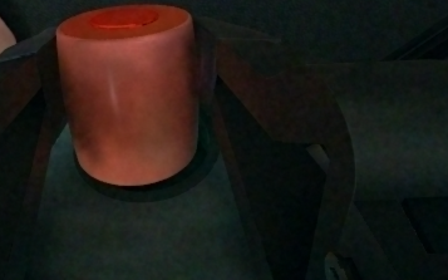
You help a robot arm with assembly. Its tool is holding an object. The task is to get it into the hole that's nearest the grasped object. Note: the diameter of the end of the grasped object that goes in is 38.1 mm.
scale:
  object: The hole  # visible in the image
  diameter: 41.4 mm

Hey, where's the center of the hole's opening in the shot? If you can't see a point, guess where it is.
(146, 138)
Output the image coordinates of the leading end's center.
(137, 145)
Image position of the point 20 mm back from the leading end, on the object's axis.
(131, 85)
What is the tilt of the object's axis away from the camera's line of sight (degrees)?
56.1
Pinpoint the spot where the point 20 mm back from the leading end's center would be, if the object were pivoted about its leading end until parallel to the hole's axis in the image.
(130, 91)
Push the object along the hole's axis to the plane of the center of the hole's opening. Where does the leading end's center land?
(139, 159)
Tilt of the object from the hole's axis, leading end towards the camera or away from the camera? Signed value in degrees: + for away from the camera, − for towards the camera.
-10.3
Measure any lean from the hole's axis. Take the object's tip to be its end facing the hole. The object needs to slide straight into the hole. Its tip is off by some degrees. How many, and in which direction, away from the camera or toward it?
10.3 degrees, toward the camera.
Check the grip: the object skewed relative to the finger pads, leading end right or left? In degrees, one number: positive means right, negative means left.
0.7
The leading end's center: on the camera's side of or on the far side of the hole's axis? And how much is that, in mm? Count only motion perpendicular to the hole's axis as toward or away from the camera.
8.7 mm to the camera's side
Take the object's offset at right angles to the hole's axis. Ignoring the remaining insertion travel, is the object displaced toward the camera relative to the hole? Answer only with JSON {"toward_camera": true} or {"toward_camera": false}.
{"toward_camera": true}
